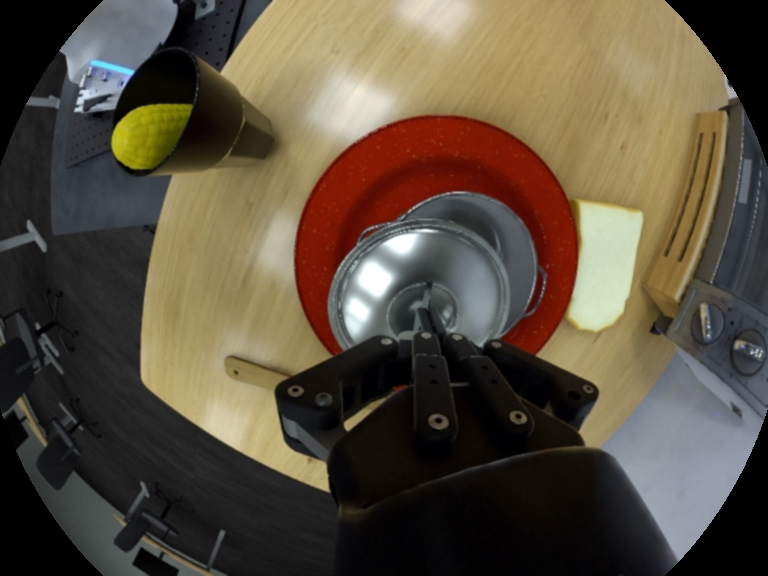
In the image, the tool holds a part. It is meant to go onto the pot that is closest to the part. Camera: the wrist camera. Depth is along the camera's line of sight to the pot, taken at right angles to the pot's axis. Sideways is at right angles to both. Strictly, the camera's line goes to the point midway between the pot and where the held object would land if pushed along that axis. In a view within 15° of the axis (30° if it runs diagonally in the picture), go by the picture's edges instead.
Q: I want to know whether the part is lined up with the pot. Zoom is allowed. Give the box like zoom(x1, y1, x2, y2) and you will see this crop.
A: zoom(270, 0, 740, 470)
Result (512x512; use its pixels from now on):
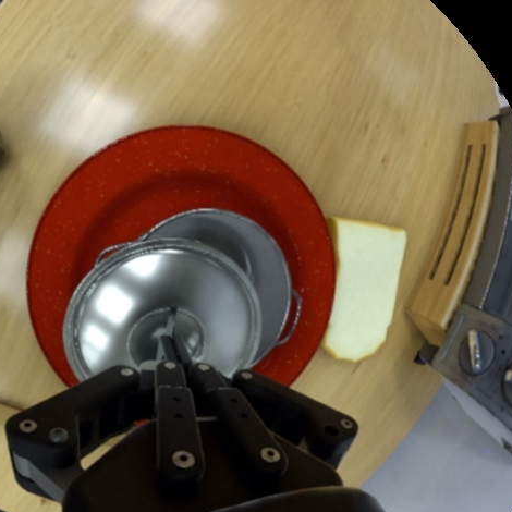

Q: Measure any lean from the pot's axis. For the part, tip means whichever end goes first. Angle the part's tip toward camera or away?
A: away

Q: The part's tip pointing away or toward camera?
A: toward

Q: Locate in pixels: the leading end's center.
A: (165,337)

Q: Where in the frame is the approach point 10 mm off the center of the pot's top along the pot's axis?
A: (213,310)

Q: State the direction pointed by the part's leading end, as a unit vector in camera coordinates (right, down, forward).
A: [-0.01, -0.41, 0.91]

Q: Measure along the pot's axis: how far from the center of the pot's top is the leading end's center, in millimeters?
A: 11.3 mm

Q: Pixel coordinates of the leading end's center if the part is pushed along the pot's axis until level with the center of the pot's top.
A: (163,330)
